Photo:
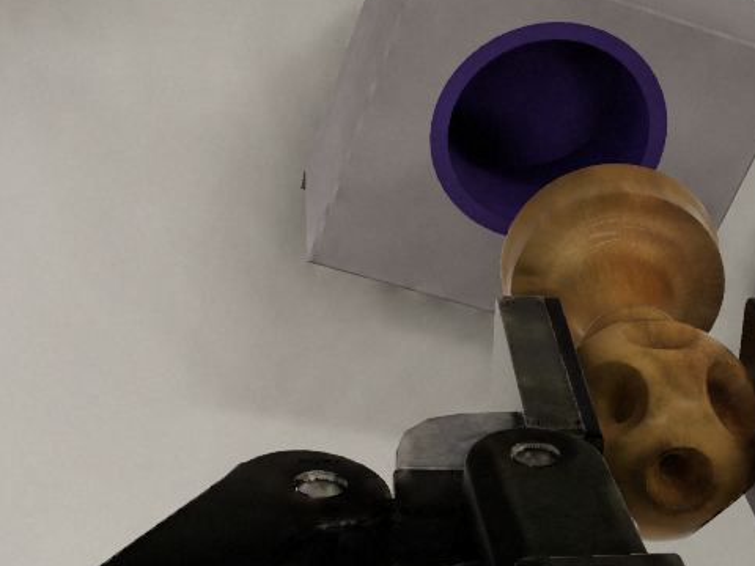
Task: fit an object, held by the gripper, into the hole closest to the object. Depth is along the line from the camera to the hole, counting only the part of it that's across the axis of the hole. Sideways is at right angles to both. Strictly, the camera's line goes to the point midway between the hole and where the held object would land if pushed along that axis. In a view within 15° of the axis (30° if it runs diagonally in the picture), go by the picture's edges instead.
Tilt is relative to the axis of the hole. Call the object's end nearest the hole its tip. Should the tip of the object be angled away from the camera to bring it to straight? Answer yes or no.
no
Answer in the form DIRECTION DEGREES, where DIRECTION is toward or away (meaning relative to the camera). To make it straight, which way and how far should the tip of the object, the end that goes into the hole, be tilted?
toward 5
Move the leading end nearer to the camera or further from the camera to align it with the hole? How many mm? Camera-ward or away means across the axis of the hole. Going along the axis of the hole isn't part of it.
4.3 mm nearer
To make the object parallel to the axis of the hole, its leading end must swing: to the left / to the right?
left
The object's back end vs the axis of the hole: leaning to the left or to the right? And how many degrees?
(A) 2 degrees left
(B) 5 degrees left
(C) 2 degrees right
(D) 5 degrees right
A
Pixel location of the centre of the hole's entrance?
(548, 135)
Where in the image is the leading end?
(608, 261)
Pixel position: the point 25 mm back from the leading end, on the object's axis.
(635, 348)
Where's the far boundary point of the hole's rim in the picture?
(580, 218)
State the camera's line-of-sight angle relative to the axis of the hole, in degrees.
26
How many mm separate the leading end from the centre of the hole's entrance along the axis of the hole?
35.8 mm
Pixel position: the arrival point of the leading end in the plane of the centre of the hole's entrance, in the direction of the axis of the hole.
(566, 154)
